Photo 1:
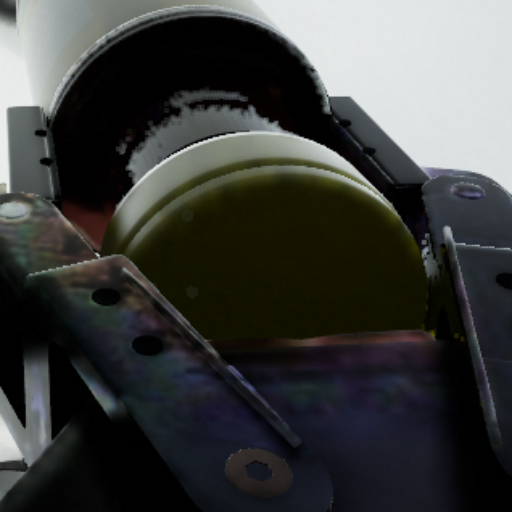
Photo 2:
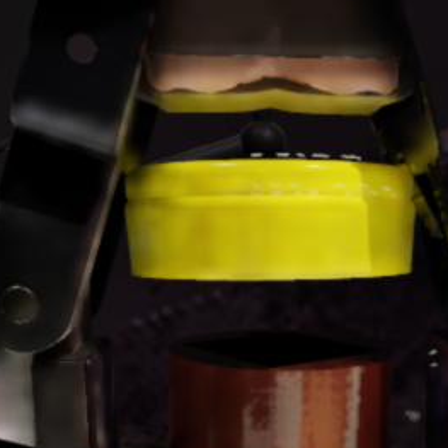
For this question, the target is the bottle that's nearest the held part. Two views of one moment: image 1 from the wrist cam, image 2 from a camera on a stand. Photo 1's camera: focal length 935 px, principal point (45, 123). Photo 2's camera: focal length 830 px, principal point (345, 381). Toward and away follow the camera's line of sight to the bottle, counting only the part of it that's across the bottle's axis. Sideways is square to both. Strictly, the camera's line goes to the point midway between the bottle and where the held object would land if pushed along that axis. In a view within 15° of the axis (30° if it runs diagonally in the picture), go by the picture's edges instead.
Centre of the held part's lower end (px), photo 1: (242, 264)
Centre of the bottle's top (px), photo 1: (229, 229)
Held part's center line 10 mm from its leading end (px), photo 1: (262, 306)
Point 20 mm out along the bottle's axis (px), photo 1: (271, 312)
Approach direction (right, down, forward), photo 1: [-0.09, -0.43, 0.90]
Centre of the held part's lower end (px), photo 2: (273, 271)
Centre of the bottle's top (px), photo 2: (281, 347)
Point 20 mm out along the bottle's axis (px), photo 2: (283, 206)
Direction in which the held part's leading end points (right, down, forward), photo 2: [0.01, 0.98, 0.18]
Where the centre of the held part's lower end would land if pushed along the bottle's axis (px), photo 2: (272, 345)
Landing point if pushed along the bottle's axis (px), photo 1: (221, 222)
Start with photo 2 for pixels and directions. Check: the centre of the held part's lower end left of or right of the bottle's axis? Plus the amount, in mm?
1.3 mm left
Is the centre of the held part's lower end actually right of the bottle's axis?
No
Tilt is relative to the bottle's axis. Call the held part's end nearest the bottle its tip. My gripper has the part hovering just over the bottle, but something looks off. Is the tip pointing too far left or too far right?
Too far right.
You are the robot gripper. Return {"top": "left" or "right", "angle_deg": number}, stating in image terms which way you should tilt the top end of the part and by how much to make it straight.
{"top": "right", "angle_deg": 2}
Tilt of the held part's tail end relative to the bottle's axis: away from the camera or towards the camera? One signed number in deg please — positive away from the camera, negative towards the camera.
2
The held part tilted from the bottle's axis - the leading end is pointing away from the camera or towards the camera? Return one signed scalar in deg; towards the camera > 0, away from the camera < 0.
2
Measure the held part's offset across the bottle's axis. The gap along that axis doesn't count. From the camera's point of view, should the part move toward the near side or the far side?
Toward the near side.
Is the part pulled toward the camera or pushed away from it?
pushed
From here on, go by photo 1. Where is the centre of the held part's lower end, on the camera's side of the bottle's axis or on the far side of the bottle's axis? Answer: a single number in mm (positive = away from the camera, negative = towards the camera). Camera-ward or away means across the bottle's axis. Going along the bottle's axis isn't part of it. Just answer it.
-1.7
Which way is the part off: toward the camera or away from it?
Toward the camera, 1.7 mm.
